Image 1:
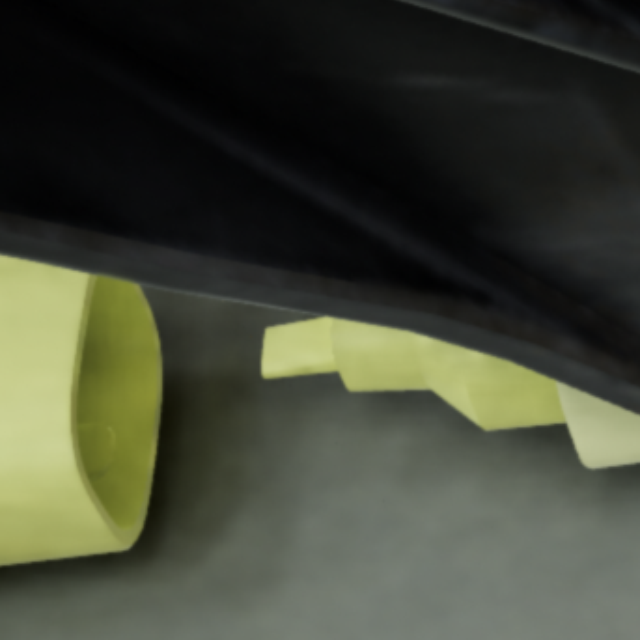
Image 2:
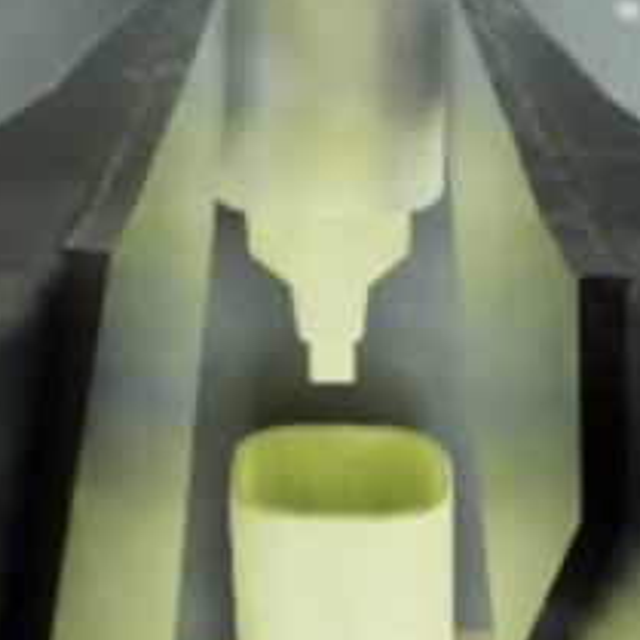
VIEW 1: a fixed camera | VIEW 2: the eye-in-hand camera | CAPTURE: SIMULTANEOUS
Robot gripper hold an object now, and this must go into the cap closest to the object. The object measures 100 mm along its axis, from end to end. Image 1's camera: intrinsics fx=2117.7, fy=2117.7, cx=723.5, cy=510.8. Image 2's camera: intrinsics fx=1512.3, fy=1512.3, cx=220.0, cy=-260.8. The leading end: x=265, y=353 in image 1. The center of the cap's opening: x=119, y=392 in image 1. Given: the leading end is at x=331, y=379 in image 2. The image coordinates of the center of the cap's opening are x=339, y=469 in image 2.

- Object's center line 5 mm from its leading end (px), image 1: x=331, y=343
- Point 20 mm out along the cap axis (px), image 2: x=334, y=299
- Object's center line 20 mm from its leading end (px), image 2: x=327, y=204
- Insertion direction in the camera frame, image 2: [0.04, 0.98, 0.18]
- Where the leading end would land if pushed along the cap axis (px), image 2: x=335, y=480
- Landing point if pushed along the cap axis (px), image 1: x=111, y=374
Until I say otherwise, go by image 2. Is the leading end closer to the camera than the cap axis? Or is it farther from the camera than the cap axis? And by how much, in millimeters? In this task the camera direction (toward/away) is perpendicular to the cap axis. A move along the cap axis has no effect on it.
1.6 mm closer
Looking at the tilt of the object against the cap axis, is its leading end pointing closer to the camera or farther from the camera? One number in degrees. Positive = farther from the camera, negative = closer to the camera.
1
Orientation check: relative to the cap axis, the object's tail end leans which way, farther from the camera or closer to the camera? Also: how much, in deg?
1° closer
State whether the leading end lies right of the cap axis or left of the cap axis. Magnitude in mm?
0.5 mm left
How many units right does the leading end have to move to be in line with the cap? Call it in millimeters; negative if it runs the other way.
0.5
